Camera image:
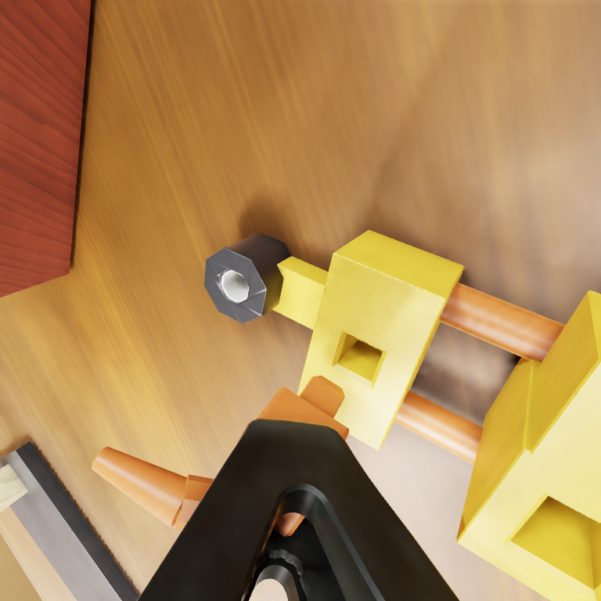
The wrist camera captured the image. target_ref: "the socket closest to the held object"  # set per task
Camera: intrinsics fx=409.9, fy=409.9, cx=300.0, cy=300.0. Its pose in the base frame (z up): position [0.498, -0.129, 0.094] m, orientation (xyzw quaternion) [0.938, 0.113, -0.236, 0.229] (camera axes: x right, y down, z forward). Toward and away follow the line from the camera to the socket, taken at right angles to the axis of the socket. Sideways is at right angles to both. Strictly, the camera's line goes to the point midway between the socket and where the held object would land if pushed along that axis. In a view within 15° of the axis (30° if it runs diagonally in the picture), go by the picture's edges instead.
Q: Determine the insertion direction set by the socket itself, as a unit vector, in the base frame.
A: [0.00, 0.00, -1.00]
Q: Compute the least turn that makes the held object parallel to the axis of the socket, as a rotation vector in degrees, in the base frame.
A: [0, -5, 0]
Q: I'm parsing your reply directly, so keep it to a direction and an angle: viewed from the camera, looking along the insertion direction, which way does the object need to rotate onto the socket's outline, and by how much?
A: counterclockwise 9.9°
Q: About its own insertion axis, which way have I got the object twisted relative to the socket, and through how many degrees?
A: Clockwise, through 9.9 degrees.
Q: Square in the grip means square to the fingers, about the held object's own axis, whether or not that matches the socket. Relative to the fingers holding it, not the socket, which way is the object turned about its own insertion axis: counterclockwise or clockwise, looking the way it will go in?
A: Clockwise
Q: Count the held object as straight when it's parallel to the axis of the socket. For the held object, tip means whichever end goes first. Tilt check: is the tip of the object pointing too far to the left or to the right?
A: left
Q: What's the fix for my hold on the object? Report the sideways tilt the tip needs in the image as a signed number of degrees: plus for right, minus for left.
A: 5.0°
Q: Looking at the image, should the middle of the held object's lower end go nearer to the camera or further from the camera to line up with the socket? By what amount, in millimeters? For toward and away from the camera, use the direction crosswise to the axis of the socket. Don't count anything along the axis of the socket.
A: 7.1 mm nearer
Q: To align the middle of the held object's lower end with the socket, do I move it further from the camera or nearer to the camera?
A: Nearer
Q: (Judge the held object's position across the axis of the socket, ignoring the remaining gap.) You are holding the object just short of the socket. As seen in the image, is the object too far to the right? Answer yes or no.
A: No
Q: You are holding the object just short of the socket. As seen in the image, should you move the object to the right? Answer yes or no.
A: Yes
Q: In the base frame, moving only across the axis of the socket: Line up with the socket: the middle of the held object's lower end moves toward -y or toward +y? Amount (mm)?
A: 6.2 mm +y
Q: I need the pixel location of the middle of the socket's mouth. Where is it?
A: [357, 360]
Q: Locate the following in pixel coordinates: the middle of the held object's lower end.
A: [327, 389]
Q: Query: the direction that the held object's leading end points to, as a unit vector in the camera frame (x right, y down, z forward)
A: [0.41, -0.41, 0.82]
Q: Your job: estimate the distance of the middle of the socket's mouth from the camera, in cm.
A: 9.3 cm
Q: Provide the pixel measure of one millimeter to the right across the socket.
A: 4.6
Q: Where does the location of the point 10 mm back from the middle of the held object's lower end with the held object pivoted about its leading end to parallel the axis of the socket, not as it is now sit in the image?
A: [305, 416]
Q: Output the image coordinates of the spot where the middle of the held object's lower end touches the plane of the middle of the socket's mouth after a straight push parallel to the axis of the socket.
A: [338, 375]
